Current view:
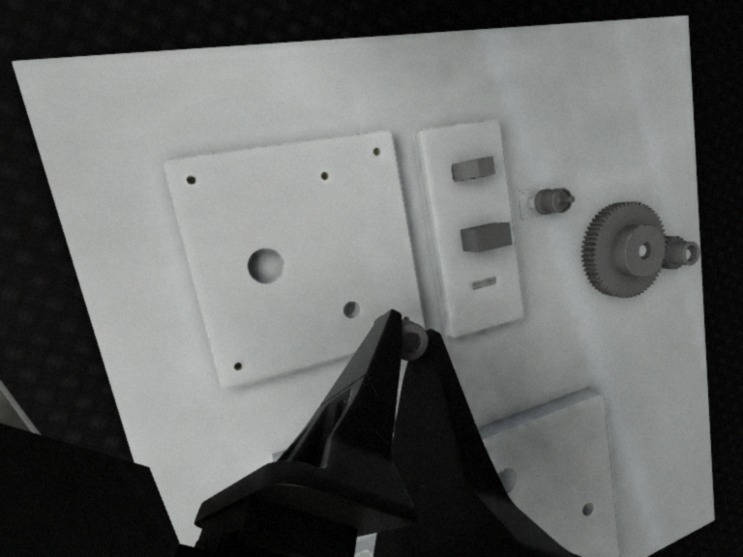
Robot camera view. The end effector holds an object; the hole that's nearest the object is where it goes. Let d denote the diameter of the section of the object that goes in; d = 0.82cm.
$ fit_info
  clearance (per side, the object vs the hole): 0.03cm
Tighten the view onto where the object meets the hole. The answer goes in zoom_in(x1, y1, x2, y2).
zoom_in(320, 250, 440, 370)
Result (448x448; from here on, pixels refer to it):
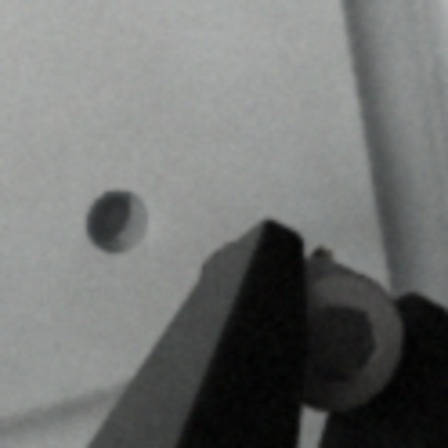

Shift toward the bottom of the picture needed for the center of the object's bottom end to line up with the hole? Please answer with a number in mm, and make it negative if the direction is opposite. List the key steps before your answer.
Leading end at (234, 278), hole at (118, 222)
Gap along the axis ≈ 54.9 mm
Pushed straight in, it lands at (102, 196)
Its miss has a component of 26.3 px toward the top of the picture
Scale that way ≈ 7.06 px/mm
Offset = 26.3 / 7.06 = 3.7 mm
=> 3.7

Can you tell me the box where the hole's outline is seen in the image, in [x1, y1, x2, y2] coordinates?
[87, 190, 148, 253]

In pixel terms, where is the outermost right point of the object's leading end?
(271, 276)

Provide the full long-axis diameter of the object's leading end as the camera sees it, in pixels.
78

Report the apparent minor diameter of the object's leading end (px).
71

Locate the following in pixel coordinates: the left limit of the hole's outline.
(87, 223)

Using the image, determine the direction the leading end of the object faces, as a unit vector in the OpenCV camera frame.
[-0.32, -0.11, 0.94]

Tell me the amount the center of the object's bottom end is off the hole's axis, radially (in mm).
4.3
